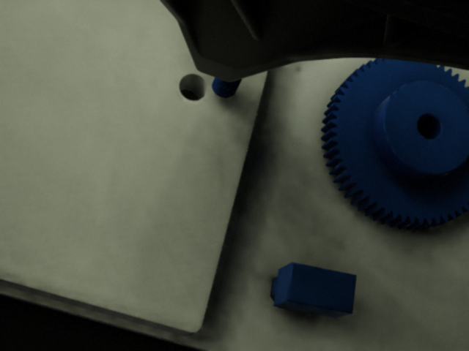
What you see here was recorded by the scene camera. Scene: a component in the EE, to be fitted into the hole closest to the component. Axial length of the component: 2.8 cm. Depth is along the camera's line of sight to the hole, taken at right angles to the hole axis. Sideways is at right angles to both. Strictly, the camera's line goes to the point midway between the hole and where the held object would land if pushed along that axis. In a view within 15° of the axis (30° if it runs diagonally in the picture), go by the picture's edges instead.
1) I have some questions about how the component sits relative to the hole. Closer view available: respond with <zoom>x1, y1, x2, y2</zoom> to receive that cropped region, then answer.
<zoom>160, 30, 280, 150</zoom>
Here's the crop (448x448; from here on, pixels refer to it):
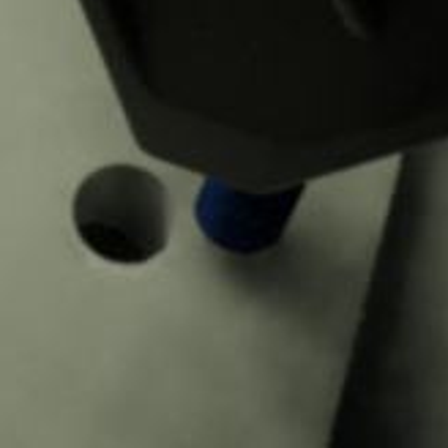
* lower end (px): (240, 213)
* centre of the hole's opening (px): (125, 213)
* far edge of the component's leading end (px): (258, 178)
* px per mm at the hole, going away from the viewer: 10.6
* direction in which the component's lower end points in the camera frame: [-0.24, 0.38, 0.90]
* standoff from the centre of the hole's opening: 2.7 mm
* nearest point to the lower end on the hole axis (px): (131, 202)
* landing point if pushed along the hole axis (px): (233, 224)

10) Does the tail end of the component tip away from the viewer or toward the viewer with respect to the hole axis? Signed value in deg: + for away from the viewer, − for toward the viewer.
7

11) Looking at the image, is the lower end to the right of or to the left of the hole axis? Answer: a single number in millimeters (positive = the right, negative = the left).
8.7

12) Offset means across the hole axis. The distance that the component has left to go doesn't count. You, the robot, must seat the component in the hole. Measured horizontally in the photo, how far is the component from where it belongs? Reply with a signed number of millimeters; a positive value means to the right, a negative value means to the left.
+8.7 mm
